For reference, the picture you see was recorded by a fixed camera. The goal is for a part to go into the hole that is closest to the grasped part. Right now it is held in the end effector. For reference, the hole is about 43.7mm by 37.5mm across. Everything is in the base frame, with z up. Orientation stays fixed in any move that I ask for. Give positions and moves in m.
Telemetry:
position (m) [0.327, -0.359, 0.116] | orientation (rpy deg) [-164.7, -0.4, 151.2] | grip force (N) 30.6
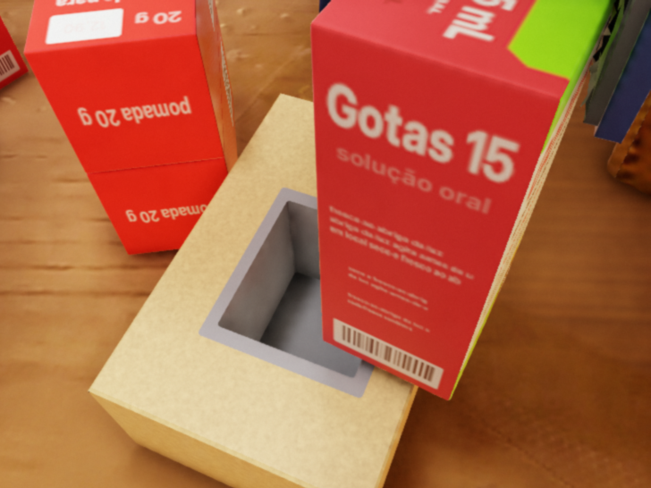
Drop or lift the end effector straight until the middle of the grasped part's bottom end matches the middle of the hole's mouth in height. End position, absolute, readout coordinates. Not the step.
[0.327, -0.359, 0.114]
